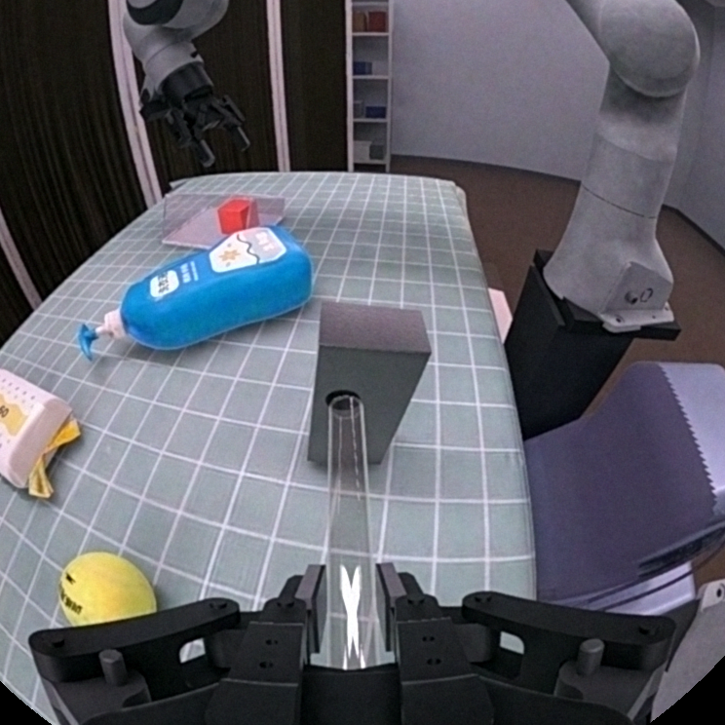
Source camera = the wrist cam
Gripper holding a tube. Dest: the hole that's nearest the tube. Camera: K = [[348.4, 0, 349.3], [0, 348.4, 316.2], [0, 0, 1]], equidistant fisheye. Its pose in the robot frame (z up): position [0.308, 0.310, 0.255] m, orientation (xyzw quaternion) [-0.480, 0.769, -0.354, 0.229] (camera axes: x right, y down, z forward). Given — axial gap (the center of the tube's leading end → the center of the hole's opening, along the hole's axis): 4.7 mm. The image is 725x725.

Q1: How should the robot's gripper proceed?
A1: Swing the tube's back end 7° away from the viewer, pivoting on its leading end. Move the tube 0.19 cm to the left. Then push it straight in.
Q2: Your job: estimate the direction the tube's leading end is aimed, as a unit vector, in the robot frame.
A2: [0.91, -0.41, -0.12]
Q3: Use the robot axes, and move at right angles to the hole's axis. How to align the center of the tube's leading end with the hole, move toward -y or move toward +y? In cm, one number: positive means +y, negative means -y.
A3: 0.17
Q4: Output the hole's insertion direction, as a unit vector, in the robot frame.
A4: [0.91, -0.42, 0.00]
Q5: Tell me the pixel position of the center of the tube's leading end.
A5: (346, 407)
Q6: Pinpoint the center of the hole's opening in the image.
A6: (342, 400)
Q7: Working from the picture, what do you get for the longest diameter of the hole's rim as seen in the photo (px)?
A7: 35 px
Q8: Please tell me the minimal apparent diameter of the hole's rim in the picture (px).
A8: 21 px
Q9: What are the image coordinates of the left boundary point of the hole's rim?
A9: (325, 400)
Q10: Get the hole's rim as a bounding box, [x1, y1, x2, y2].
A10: [325, 389, 360, 410]
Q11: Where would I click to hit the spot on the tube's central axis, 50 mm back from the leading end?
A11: (348, 482)
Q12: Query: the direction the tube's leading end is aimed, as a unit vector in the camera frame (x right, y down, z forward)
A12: [-0.03, -0.55, 0.84]
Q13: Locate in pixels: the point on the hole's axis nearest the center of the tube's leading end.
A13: (342, 407)
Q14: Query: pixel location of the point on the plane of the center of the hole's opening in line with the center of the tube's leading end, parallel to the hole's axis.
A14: (346, 400)
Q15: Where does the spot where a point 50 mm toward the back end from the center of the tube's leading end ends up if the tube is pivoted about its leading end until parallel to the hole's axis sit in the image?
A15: (347, 488)
